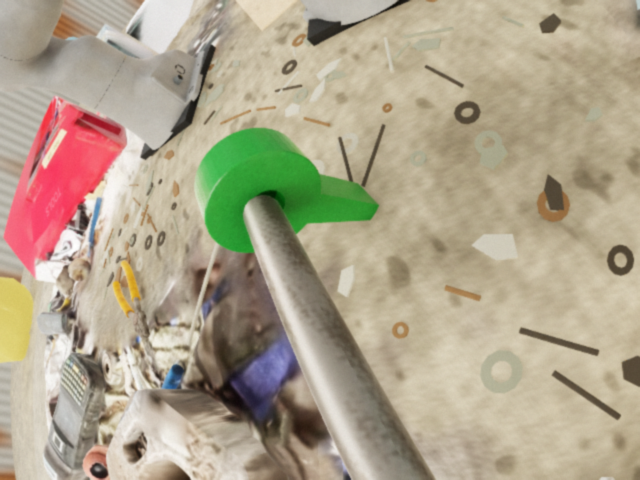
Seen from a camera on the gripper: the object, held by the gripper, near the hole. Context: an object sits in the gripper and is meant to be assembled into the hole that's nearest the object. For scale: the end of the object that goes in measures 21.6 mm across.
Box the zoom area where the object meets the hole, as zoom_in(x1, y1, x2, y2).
zoom_in(180, 160, 340, 320)
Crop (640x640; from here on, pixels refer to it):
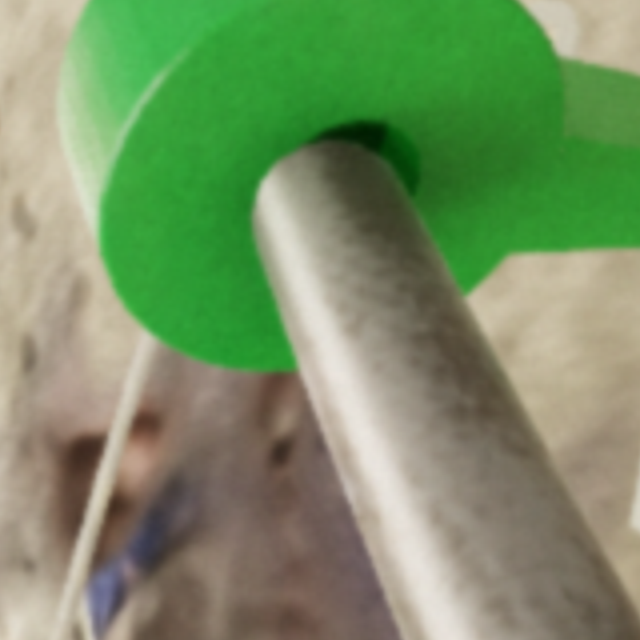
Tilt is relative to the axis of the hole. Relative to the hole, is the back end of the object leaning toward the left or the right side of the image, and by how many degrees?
Toward the left side, 3 degrees
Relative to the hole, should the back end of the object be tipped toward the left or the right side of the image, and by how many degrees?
Toward the right side, 3 degrees
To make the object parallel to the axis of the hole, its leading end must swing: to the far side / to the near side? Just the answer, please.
Near side
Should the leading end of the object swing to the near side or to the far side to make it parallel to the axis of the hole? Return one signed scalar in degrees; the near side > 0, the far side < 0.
9
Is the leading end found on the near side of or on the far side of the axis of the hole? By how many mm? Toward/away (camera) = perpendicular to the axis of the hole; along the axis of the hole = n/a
Near side, 2.4 mm
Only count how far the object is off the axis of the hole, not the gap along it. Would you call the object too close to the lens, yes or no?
Yes
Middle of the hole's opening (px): (346, 188)
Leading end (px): (324, 202)
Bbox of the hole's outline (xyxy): [270, 120, 420, 251]
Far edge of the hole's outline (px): (375, 237)
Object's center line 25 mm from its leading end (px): (371, 308)
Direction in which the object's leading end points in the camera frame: [-0.37, -0.59, 0.72]
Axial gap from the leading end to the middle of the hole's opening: 2.7 mm
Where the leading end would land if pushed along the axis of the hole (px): (317, 191)
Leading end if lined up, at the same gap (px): (353, 199)
